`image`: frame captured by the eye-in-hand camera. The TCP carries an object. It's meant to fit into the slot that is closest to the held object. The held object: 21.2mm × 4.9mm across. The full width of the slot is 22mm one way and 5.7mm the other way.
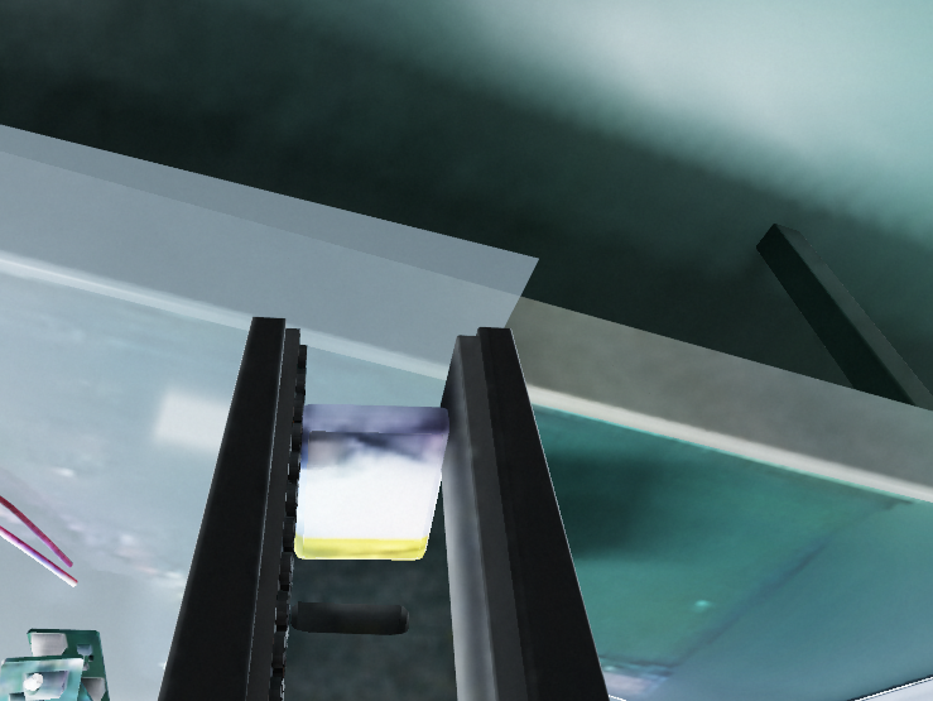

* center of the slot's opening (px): (350, 618)
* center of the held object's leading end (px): (359, 550)
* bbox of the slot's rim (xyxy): [290, 601, 409, 635]
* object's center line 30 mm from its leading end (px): (374, 428)
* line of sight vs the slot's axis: 30°
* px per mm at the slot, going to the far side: 5.2
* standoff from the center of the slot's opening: 26 mm
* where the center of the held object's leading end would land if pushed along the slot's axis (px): (347, 636)
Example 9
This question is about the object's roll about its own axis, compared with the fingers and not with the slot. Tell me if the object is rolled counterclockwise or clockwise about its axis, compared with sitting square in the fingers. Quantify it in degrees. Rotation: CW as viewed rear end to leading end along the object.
counterclockwise, 1°
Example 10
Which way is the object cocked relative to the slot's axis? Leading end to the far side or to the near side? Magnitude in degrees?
far side, 2°
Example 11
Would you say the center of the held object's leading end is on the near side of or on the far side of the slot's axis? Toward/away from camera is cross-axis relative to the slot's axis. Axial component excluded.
near side
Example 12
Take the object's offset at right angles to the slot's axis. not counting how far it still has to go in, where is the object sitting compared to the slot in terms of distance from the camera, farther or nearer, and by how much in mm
nearer, 3 mm
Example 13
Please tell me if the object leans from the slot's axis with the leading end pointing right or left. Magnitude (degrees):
0°
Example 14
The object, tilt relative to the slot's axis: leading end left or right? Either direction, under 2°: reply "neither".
neither
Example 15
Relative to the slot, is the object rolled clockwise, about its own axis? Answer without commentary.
no
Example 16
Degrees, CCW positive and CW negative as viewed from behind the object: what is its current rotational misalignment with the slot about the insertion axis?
2°
